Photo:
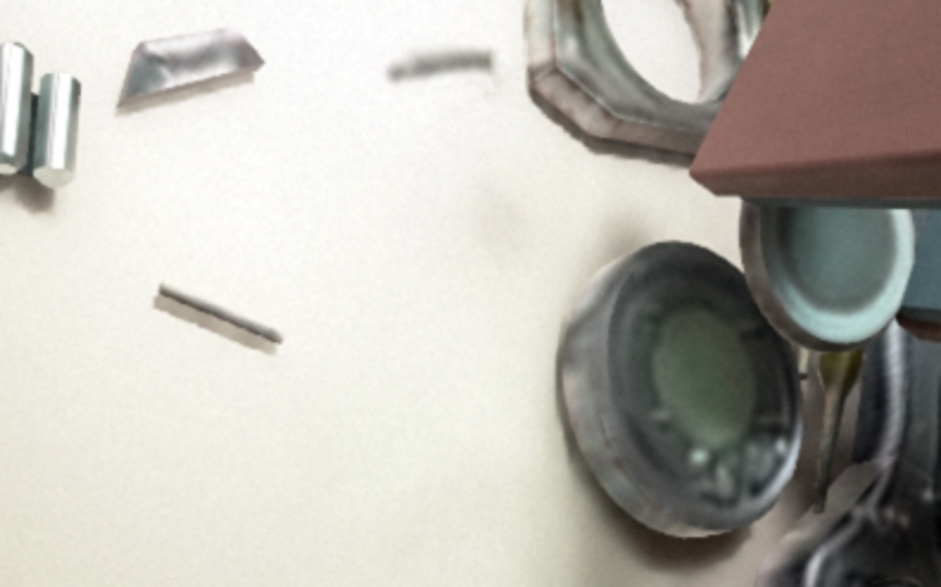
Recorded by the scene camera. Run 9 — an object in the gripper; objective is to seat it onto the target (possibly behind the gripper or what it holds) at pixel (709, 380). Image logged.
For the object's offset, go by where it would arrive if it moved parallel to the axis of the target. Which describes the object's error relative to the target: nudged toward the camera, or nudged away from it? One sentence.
It's nudged away from the camera.
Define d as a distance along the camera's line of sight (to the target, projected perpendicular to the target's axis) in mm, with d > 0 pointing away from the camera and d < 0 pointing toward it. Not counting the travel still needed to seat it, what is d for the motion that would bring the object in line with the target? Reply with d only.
-8
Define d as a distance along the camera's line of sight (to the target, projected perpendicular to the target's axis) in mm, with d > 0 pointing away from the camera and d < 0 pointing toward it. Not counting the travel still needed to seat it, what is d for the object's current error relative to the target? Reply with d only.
8
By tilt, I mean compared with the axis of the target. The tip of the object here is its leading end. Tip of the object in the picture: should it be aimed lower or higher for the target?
lower
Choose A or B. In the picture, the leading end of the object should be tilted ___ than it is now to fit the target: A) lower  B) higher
A
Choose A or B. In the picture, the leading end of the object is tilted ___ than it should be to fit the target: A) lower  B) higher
B
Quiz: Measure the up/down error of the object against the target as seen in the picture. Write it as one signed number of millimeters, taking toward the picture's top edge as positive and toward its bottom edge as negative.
+10 mm
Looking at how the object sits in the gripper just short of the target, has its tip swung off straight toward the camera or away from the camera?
Its tip has swung 8° away from the camera.
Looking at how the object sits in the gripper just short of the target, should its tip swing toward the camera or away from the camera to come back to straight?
Its tip should swing 8° toward the camera.
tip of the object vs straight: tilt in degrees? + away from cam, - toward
+8°
